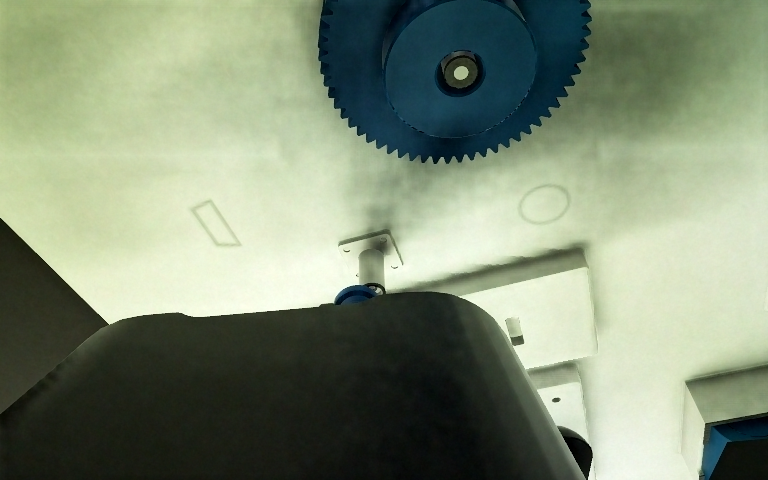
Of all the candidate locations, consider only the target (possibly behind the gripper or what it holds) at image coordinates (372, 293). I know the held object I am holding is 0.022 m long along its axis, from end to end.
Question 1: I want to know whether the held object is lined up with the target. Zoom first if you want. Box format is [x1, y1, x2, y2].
[300, 270, 400, 370]
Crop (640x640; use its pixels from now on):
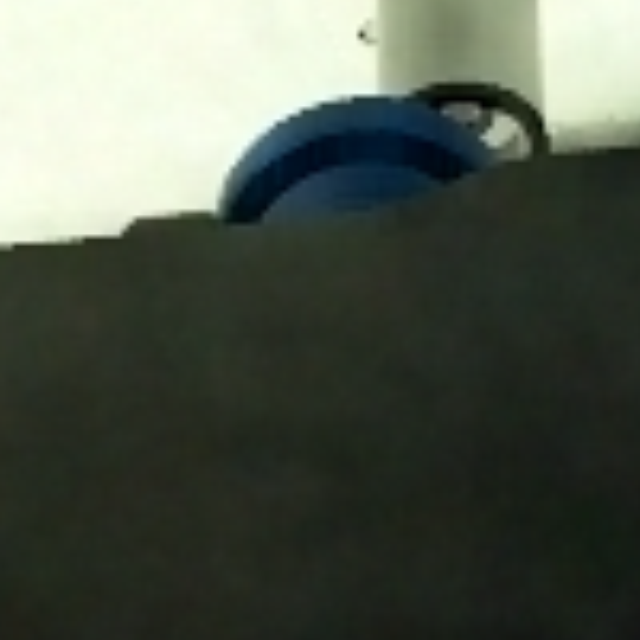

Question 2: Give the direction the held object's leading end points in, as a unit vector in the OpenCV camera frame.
[-0.03, -0.38, 0.92]

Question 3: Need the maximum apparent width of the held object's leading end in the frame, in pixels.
314 px

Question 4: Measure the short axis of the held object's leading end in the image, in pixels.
273 px

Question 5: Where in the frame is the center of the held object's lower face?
(369, 230)

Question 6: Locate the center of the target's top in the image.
(461, 149)

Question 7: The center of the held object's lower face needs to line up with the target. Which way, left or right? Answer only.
Right

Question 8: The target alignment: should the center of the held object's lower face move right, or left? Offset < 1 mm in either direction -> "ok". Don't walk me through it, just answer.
Right

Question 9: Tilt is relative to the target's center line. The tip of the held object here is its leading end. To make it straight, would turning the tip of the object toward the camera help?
Yes

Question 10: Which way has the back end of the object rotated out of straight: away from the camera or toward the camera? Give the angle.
Toward the camera, 20.1°

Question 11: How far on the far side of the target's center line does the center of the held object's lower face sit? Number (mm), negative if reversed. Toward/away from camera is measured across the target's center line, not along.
0

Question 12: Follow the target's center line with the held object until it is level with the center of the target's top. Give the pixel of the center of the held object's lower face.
(369, 153)

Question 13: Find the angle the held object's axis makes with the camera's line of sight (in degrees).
28.8 degrees

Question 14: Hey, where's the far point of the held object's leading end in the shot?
(371, 366)
